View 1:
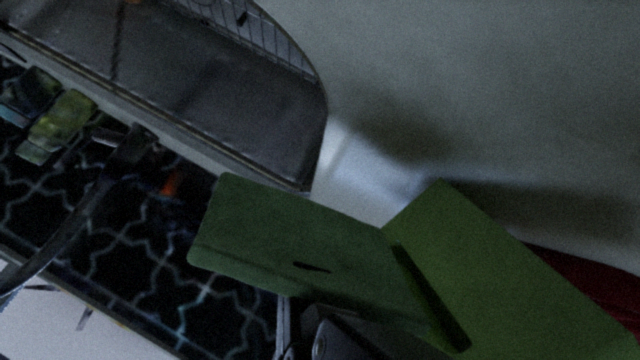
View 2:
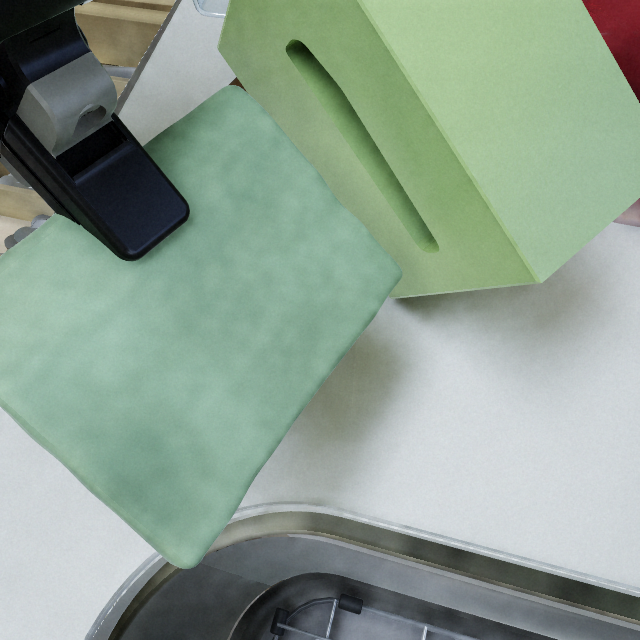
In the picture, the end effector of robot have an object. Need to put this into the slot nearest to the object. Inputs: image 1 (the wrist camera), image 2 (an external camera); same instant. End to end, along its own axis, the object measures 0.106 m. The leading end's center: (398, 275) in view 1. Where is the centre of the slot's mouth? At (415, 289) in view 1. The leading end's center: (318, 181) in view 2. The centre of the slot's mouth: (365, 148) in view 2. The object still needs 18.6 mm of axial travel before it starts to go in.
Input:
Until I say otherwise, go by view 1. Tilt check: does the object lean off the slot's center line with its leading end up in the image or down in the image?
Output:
up
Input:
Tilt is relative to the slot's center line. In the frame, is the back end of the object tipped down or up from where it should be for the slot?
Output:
down
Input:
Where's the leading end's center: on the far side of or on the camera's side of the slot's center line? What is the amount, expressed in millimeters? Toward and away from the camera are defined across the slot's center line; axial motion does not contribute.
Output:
0 mm
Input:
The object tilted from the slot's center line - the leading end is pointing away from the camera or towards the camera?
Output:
towards
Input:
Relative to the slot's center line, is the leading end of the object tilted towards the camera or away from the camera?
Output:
towards
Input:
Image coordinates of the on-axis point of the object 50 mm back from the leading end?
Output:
(315, 247)
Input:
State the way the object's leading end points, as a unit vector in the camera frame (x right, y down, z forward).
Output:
[0.89, 0.36, 0.26]
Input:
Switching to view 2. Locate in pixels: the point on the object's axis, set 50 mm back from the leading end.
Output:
(216, 288)
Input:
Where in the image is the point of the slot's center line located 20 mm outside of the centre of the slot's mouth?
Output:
(316, 184)
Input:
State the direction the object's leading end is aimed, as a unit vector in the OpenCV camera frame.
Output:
[0.52, -0.68, 0.52]
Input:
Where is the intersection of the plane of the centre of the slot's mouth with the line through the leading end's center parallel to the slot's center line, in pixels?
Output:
(364, 148)
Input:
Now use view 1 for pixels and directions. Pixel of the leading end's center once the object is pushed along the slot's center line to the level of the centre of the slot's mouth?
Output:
(416, 289)
